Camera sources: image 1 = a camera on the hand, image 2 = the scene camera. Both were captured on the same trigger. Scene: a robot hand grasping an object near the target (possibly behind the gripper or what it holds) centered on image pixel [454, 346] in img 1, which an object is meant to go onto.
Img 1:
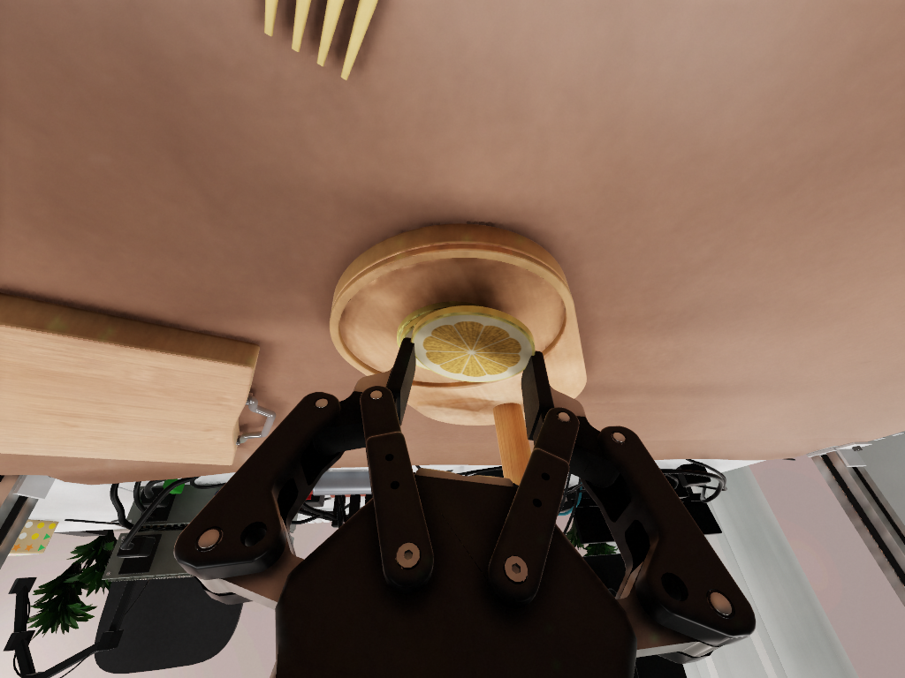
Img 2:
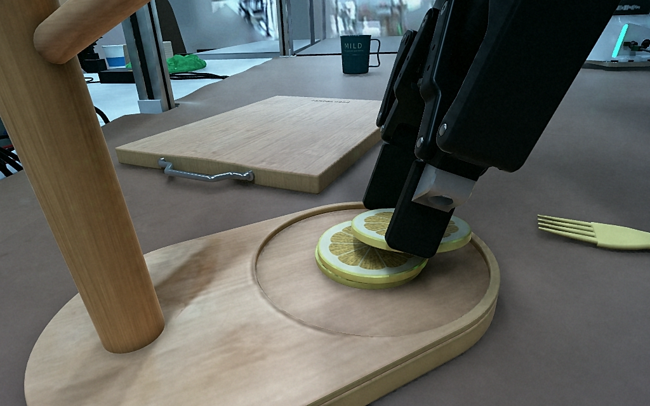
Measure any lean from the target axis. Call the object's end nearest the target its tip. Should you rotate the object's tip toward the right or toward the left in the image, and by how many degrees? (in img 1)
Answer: Toward the left, 9.6°
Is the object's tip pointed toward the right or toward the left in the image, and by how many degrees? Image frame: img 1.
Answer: Toward the right, 9.6°
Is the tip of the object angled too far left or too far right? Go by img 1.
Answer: Too far right
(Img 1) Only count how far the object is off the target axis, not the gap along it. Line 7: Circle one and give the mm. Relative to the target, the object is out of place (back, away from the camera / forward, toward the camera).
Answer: Forward, toward the camera, 16.2 mm
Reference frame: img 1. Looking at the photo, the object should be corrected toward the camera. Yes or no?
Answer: No
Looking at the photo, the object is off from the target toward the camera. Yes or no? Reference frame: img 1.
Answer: Yes
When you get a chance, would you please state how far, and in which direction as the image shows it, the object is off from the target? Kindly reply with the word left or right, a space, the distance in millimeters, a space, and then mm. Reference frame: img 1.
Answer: right 8.9 mm
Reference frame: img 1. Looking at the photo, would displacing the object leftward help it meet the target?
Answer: Yes
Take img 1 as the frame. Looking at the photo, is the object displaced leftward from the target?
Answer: No
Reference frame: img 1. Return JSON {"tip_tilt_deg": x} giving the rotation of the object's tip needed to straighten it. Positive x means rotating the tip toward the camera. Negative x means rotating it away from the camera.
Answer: {"tip_tilt_deg": 3.0}
